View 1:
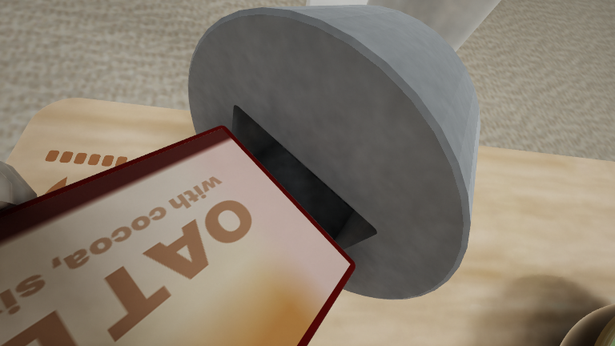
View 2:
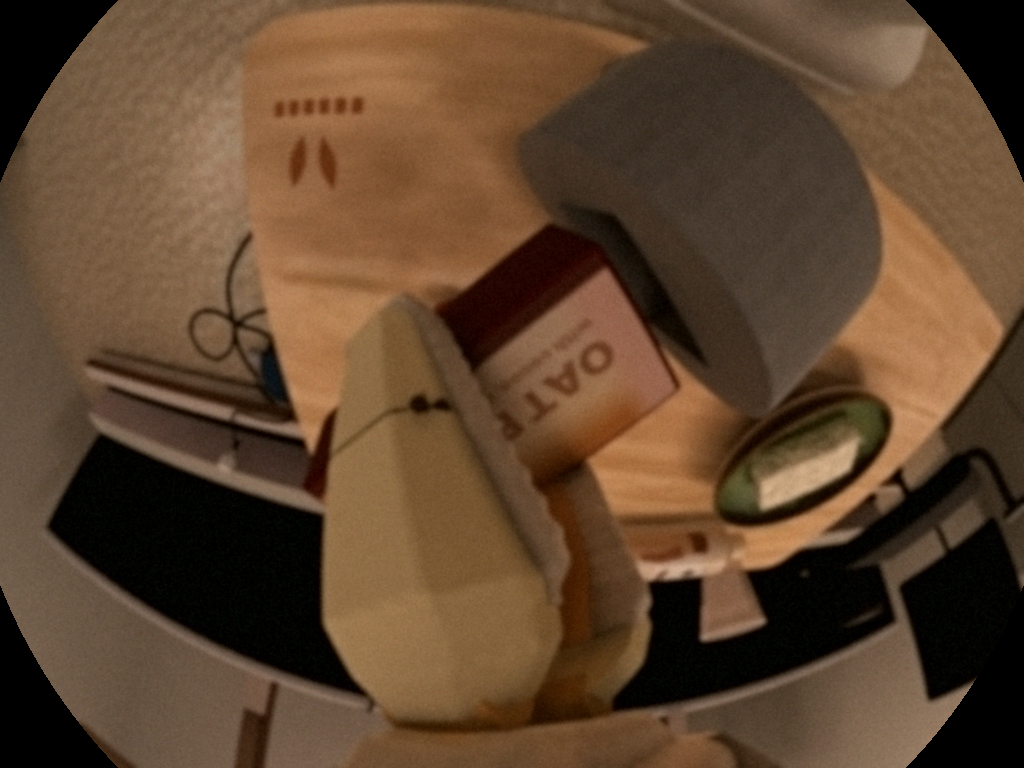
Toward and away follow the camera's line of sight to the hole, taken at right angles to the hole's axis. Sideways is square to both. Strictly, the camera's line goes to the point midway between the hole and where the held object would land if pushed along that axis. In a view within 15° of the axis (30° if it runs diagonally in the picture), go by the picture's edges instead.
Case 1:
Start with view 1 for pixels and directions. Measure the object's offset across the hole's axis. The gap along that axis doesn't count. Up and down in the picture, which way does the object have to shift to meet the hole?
Up
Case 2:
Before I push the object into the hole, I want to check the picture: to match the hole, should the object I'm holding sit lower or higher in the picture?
higher
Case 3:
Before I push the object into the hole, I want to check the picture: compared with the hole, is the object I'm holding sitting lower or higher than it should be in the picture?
lower
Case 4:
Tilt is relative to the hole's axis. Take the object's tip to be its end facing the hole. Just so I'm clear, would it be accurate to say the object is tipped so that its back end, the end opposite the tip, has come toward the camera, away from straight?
No
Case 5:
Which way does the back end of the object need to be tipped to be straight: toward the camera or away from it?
The back end needs to be tipped toward the camera.
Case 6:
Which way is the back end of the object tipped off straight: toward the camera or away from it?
The back end is tipped away from the camera.
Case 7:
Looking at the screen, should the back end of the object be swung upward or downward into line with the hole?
downward
